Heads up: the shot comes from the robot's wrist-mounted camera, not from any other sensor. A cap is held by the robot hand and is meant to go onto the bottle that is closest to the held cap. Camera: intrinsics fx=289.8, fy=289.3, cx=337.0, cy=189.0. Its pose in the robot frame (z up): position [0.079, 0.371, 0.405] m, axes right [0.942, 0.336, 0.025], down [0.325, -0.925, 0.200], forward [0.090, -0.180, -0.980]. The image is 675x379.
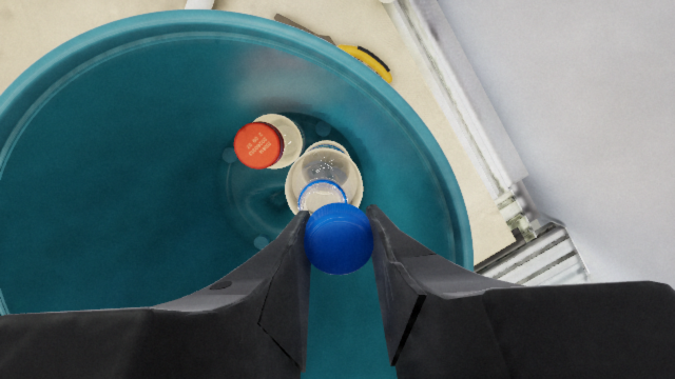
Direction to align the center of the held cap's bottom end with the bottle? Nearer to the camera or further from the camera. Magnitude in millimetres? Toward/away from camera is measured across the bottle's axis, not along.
nearer, 1.2 mm
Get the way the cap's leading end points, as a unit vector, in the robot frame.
[-0.05, 0.13, -0.99]
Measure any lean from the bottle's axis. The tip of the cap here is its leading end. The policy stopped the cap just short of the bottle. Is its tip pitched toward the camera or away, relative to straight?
Its tip is pitched toward the camera.
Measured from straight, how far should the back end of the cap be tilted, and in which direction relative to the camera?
8.1°, toward the camera
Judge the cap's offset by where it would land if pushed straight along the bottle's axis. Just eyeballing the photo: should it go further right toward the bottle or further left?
It should go further left.
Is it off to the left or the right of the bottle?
right
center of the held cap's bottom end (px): (338, 232)
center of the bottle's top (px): (322, 209)
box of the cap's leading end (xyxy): [305, 202, 371, 261]
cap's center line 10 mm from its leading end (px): (338, 243)
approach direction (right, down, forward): [-0.02, -0.20, 0.98]
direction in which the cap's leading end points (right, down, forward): [-0.02, -0.34, 0.94]
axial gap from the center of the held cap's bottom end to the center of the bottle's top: 35.8 mm
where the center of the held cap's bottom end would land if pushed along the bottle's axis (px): (336, 211)
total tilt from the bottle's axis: 8.1 degrees
